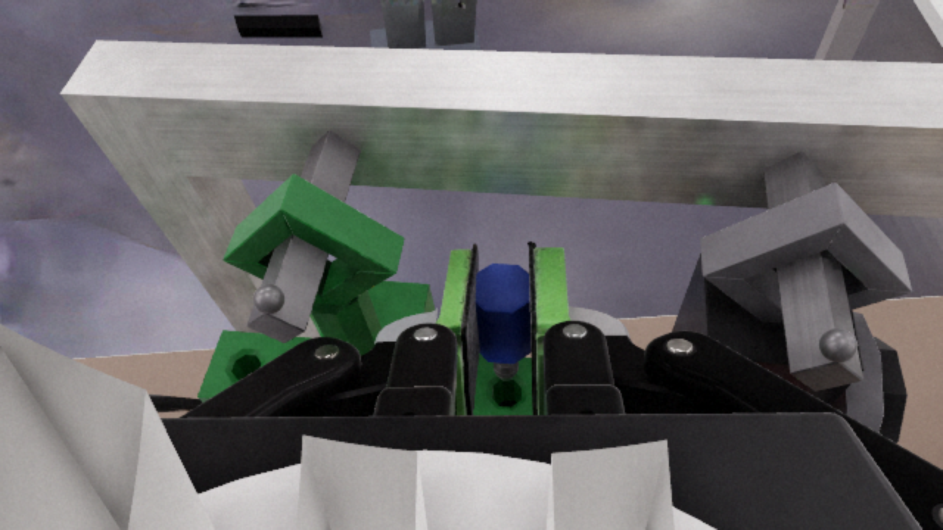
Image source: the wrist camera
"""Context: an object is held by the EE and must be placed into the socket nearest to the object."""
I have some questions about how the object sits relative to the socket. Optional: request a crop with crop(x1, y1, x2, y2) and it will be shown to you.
crop(440, 280, 590, 430)
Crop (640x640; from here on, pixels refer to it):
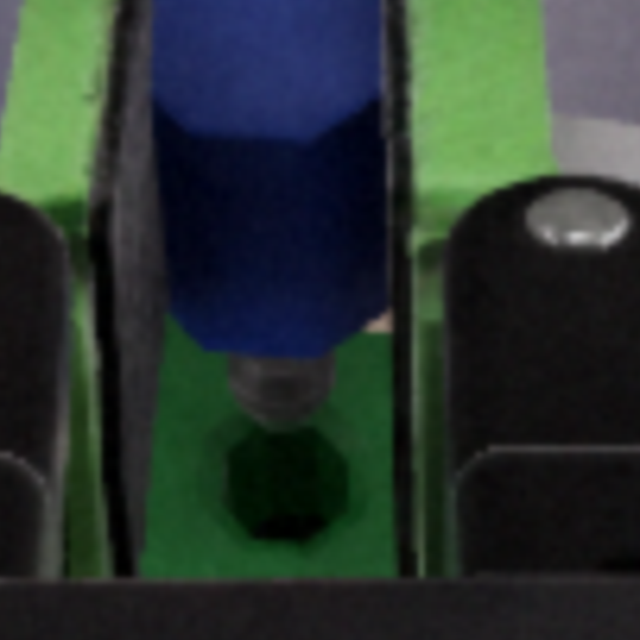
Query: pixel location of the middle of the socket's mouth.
(284, 473)
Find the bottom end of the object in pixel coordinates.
(283, 410)
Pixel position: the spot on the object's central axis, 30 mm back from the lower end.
(269, 119)
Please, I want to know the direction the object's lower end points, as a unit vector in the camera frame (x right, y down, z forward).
[0.06, 0.68, 0.73]
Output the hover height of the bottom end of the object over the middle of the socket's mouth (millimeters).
16 mm
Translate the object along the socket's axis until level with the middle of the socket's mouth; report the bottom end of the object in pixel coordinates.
(290, 510)
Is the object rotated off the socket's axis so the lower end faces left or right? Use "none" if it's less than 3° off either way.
none
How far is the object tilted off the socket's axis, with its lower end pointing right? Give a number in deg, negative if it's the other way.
-1
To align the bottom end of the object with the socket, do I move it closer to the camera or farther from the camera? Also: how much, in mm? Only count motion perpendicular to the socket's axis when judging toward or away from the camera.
farther, 3 mm
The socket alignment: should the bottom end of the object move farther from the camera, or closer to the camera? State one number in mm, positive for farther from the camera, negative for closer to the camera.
3
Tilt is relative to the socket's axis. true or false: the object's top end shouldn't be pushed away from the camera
true
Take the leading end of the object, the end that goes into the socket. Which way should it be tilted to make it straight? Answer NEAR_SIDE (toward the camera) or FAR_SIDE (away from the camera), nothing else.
FAR_SIDE
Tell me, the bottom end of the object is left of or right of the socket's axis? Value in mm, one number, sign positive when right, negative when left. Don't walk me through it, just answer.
0
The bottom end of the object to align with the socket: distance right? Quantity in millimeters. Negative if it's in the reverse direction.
0
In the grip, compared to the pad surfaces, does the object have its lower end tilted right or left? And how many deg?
0°
